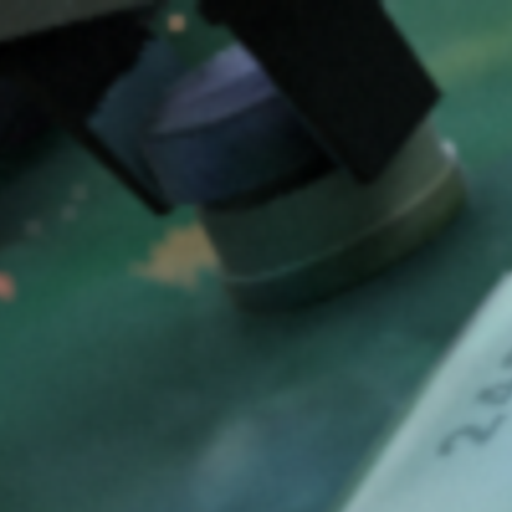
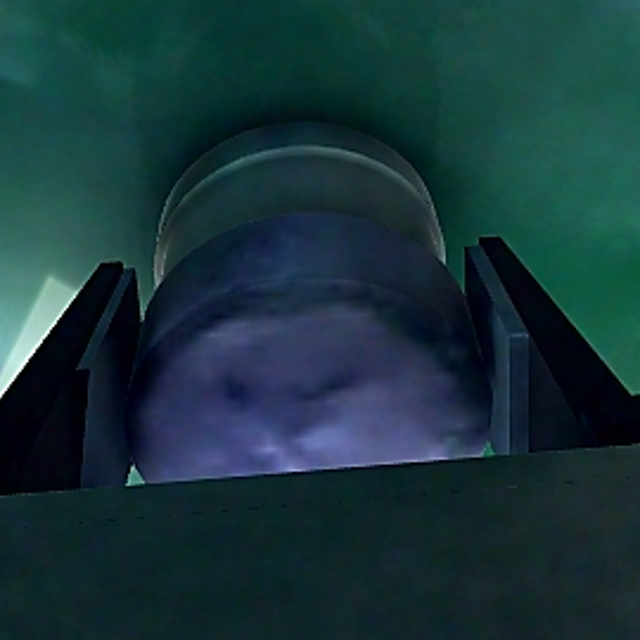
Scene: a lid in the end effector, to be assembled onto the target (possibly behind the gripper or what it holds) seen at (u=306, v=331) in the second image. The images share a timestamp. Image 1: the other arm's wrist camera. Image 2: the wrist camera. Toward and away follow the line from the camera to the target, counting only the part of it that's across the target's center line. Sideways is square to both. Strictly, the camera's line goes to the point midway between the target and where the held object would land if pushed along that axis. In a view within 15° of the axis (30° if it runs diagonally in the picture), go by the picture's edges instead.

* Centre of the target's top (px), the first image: x=307, y=151
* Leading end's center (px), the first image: x=287, y=130
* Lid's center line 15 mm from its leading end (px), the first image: x=265, y=83
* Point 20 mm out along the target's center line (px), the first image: x=278, y=88
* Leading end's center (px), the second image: x=308, y=351
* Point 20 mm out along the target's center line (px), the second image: x=312, y=408
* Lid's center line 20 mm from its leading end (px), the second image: x=311, y=433
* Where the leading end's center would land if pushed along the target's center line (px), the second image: x=306, y=321
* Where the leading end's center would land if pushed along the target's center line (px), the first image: x=299, y=156

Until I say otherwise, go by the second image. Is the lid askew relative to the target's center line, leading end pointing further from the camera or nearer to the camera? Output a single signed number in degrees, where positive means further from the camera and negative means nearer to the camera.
1

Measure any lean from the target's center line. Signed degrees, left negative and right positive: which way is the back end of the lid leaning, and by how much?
-2°

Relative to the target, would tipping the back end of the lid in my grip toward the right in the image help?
Yes

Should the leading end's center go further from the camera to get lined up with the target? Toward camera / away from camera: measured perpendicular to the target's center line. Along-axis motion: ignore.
Yes

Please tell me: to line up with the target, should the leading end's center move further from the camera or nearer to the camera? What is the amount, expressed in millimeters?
Further, 2.6 mm
